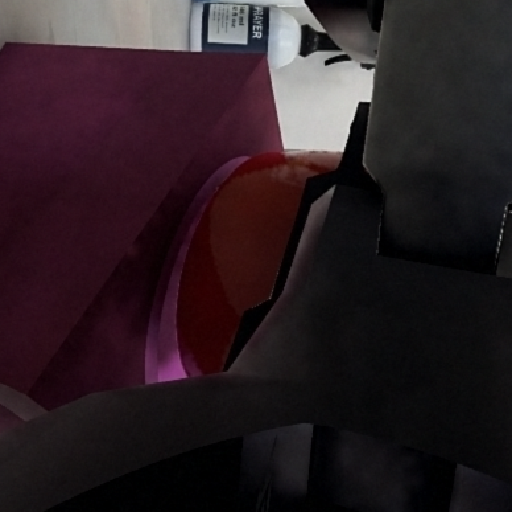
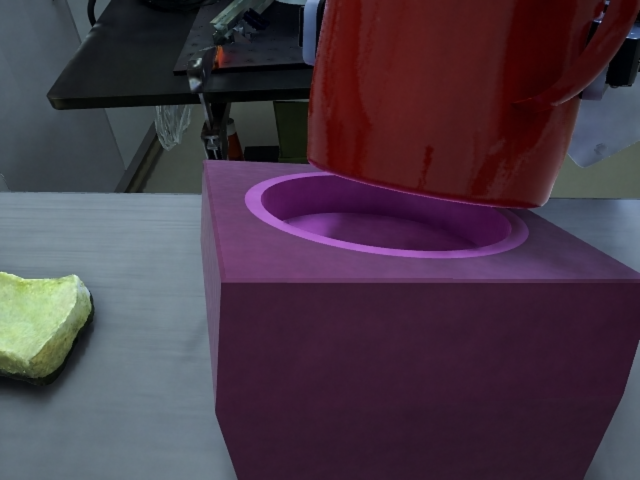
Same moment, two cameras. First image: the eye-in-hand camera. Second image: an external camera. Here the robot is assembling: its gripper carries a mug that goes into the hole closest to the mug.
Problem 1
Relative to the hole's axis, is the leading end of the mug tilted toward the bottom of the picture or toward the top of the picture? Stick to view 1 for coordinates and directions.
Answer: up
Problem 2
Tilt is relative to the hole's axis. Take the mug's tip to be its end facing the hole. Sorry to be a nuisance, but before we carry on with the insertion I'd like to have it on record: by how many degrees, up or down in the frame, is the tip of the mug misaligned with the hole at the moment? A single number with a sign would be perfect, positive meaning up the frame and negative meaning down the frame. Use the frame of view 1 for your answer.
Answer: +2°
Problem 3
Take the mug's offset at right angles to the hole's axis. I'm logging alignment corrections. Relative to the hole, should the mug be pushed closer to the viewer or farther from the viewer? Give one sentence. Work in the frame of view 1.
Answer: It should be pushed farther from the viewer.
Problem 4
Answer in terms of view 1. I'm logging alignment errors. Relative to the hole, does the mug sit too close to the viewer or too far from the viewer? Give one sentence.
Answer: It sits too close to the viewer.
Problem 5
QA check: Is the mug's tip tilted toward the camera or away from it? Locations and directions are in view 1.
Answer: The tip is tilted 8° away from the camera.
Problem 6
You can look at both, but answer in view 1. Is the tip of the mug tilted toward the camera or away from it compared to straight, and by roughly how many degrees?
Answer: Away from the camera, 8°
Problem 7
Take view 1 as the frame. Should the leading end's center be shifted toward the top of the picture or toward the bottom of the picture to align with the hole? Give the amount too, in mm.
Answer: 8.2 mm down
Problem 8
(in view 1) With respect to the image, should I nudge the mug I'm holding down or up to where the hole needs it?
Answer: down
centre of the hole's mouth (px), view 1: (230, 292)
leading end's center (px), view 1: (252, 272)
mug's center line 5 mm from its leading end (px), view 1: (265, 275)
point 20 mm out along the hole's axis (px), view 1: (284, 306)
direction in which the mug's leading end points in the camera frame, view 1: [-0.84, -0.14, 0.52]
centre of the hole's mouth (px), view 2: (383, 206)
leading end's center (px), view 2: (420, 183)
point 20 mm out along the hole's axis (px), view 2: (391, 146)
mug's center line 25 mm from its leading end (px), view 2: (436, 106)
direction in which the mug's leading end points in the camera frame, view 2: [-0.17, 0.96, 0.22]
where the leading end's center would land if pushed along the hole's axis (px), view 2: (416, 210)
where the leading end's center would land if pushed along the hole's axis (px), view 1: (227, 266)
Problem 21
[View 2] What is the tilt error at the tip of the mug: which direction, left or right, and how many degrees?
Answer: Left, 3°
